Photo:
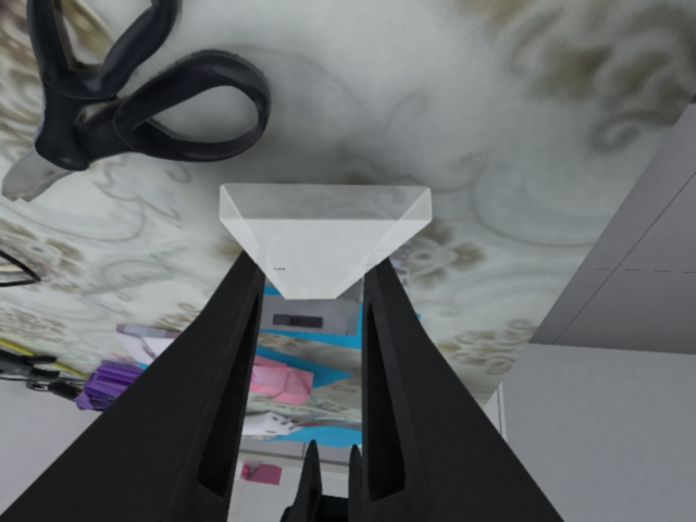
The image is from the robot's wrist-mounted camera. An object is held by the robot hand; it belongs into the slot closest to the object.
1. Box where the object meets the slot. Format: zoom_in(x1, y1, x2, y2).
zoom_in(130, 130, 410, 410)
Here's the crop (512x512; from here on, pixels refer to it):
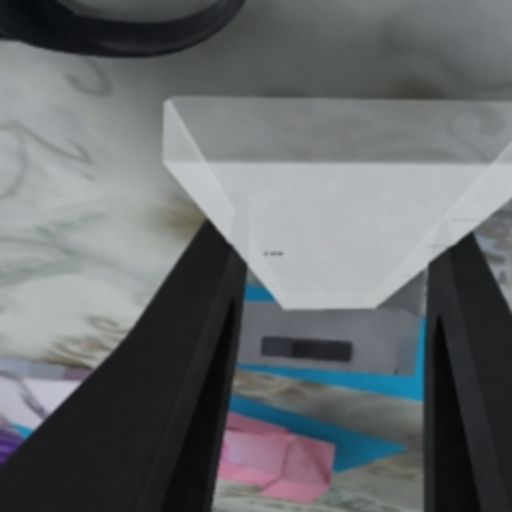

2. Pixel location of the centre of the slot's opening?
(305, 348)

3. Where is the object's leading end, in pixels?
(329, 301)

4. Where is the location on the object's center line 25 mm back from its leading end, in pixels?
(330, 295)

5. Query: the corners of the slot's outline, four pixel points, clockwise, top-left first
(262, 335), (352, 341), (350, 362), (260, 355)

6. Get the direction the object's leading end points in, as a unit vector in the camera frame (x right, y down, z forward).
[-0.10, 0.15, 0.98]

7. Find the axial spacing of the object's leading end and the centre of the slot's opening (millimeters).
5.2 mm

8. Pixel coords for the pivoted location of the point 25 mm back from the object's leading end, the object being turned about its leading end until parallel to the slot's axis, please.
(307, 292)

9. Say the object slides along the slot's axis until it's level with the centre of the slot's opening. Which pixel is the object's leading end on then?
(333, 302)

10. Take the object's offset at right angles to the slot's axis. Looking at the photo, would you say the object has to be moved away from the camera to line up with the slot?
Yes

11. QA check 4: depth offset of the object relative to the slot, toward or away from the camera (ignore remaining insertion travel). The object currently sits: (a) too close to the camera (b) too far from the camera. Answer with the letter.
a

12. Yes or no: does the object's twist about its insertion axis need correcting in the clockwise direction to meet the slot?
Yes

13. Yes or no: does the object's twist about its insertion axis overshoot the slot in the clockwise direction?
No

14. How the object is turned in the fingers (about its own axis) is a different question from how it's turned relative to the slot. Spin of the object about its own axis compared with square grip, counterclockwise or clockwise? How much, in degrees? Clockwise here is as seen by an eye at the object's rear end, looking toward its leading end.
Counterclockwise, 5.1 deg

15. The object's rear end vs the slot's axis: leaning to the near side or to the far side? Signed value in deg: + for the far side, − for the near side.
-16.2

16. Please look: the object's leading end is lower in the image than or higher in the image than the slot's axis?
Higher

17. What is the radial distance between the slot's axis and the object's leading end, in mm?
18.0 mm
